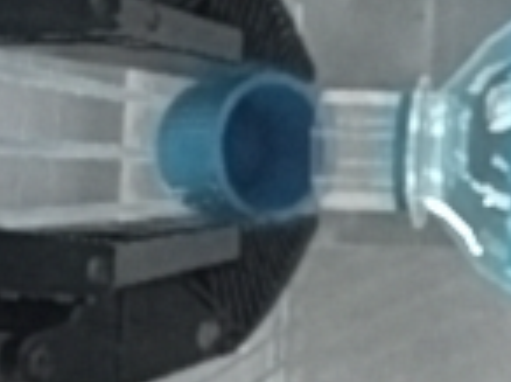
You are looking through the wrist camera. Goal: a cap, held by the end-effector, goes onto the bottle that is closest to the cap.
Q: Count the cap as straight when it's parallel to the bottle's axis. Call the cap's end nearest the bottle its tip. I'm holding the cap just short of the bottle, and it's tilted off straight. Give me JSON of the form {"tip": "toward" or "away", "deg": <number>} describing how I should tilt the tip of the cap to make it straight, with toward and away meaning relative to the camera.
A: {"tip": "away", "deg": 32}
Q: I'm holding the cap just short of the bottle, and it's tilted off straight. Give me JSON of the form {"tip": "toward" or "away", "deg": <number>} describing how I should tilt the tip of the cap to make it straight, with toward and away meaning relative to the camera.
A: {"tip": "away", "deg": 32}
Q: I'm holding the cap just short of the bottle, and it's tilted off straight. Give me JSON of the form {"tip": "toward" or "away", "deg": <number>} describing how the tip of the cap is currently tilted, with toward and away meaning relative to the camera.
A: {"tip": "toward", "deg": 32}
